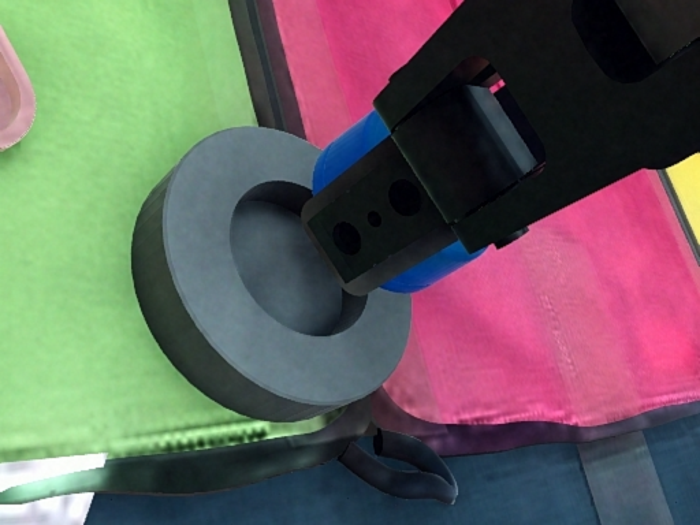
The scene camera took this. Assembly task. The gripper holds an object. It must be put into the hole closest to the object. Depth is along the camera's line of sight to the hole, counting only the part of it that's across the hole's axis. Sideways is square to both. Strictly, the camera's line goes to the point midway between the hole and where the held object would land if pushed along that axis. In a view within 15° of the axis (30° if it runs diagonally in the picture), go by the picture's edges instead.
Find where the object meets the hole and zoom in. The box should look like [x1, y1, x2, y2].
[230, 70, 540, 380]
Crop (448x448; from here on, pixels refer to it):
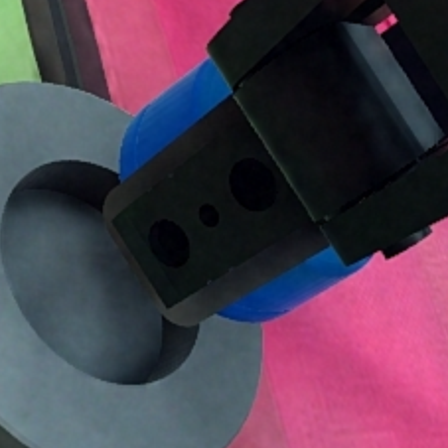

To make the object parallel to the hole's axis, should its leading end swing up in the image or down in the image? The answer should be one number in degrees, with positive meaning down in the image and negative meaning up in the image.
0

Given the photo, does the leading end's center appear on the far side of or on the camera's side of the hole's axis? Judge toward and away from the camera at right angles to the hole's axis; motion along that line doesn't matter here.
far side

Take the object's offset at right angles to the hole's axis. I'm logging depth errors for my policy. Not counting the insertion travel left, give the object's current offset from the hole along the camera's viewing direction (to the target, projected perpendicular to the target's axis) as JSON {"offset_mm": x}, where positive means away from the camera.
{"offset_mm": 3.9}
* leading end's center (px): (215, 210)
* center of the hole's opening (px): (107, 269)
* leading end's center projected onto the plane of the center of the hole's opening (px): (126, 270)
